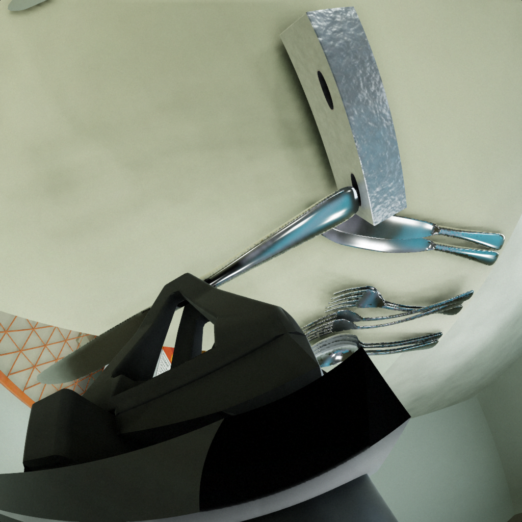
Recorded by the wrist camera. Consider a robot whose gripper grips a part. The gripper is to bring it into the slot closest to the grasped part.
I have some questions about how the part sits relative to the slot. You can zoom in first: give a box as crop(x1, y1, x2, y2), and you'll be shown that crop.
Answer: crop(270, 130, 420, 280)
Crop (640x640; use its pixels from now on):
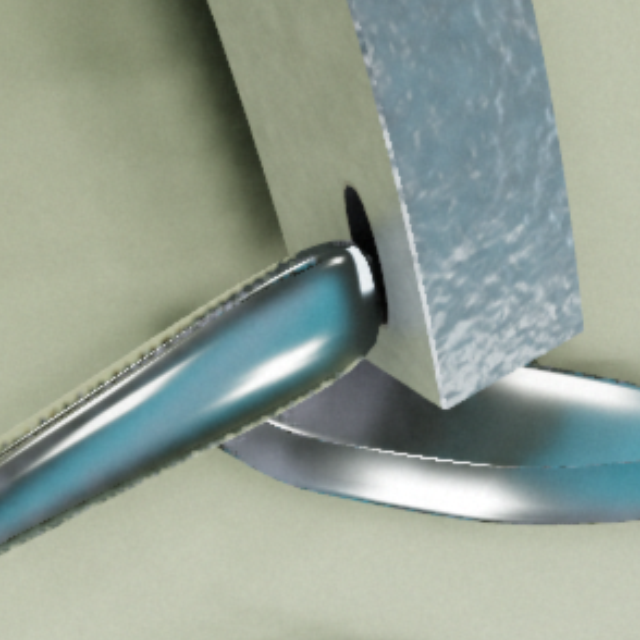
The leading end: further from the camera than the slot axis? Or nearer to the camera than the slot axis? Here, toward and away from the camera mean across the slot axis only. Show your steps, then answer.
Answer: Leading end at (374, 286), slot at (367, 256)
Gap along the axis ≈ 0.1 mm
Pushed straight in, it lands at (375, 285)
Its miss has a component of 5.8 px further from the camera
Scale that way ≈ 3.42 px/mm
Offset = 5.8 / 3.42 = 1.7 mm
=> further
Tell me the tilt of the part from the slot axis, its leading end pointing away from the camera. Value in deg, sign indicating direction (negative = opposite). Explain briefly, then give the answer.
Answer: If it were straight, the part would be seen about 64° from end-on
It's seen about 59° from end-on
Its tail end leans 64 - 59 = 5° nearer to the camera, so its leading end points further from the camera
=> 5
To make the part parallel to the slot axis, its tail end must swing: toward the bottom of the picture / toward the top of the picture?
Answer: up
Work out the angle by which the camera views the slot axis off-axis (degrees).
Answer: 64°
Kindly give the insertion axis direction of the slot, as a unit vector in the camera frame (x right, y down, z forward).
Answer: [0.88, -0.47, 0.00]
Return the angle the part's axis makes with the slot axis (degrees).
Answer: 6°
